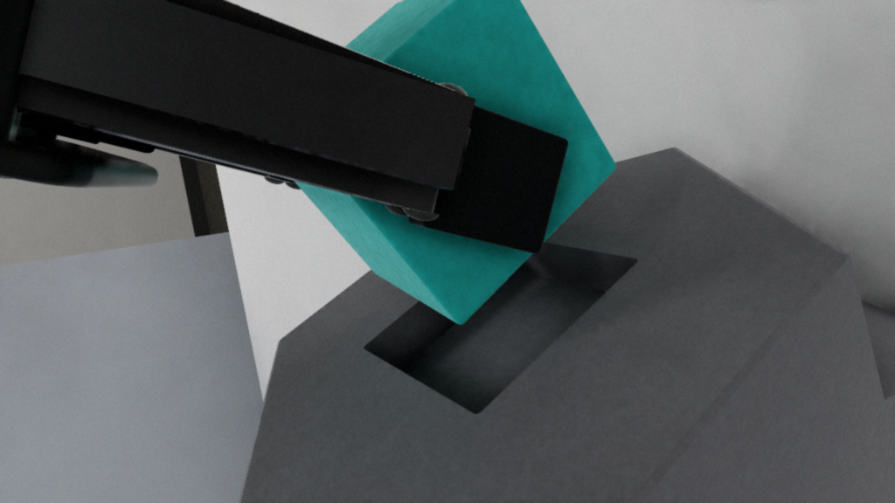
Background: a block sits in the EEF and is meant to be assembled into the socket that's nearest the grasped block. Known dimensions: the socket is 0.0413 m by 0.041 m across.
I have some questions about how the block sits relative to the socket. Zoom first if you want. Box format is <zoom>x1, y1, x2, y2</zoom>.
<zoom>200, 3, 700, 503</zoom>
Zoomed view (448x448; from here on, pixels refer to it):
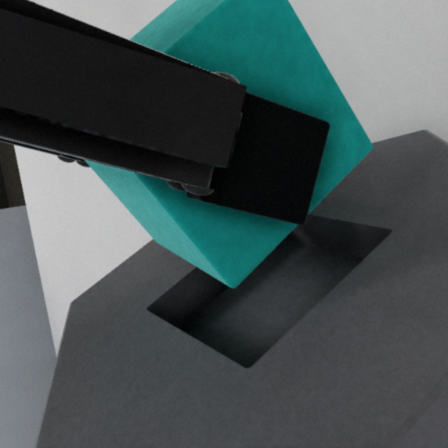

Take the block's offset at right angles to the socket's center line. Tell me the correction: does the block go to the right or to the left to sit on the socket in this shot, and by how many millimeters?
To the left, 6.2 millimeters

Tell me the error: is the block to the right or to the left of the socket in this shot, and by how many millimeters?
To the right, 6.2 millimeters

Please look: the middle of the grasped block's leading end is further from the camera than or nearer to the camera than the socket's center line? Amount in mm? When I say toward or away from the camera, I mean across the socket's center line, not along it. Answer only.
7.3 mm further

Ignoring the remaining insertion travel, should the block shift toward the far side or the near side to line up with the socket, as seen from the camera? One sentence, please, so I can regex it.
It should shift toward the near side.

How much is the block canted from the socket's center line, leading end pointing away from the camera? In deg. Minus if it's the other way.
2.5

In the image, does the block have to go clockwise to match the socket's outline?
No.

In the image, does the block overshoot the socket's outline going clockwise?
Yes.

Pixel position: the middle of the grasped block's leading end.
(255, 200)

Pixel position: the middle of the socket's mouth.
(260, 272)

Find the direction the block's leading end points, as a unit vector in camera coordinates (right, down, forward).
[0.56, 0.71, 0.43]

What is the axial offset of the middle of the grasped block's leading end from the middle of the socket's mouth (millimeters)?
12.3

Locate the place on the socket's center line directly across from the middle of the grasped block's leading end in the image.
(235, 226)

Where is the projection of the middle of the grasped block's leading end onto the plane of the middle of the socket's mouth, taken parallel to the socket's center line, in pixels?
(277, 245)
